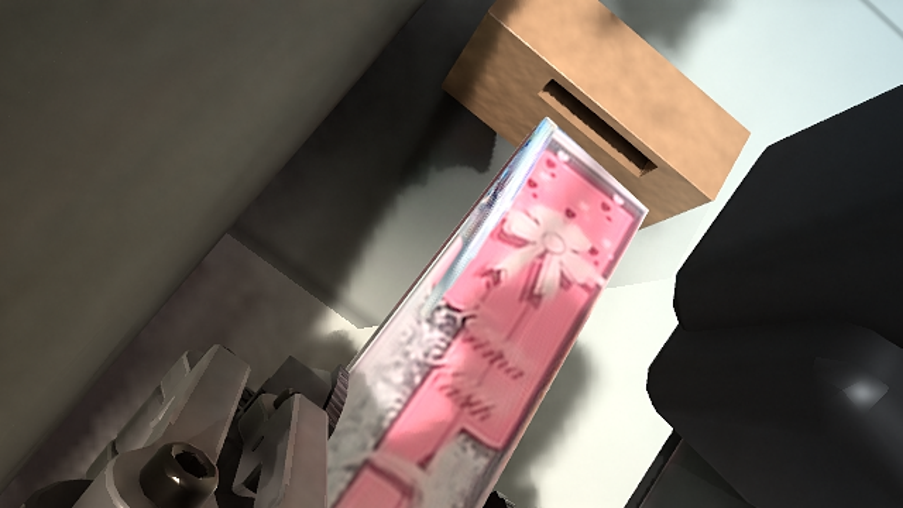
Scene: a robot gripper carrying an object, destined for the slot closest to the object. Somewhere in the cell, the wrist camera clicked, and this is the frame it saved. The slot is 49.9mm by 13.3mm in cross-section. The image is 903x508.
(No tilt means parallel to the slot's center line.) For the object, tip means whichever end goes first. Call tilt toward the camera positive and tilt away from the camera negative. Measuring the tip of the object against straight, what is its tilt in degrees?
-11°
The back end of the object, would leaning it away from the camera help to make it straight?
Yes
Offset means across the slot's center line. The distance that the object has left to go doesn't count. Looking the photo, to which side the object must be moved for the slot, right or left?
Left
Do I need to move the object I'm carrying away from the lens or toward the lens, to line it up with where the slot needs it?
I need to move it away from the lens.
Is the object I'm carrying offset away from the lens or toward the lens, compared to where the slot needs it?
It's offset toward the lens.
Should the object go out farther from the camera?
Yes
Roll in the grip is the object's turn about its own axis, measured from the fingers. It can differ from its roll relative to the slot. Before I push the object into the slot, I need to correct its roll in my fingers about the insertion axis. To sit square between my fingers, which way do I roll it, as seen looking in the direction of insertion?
Counterclockwise
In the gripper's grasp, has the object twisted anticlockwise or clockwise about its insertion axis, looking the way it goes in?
Clockwise
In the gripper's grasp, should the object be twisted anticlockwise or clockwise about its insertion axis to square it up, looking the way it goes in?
Anticlockwise
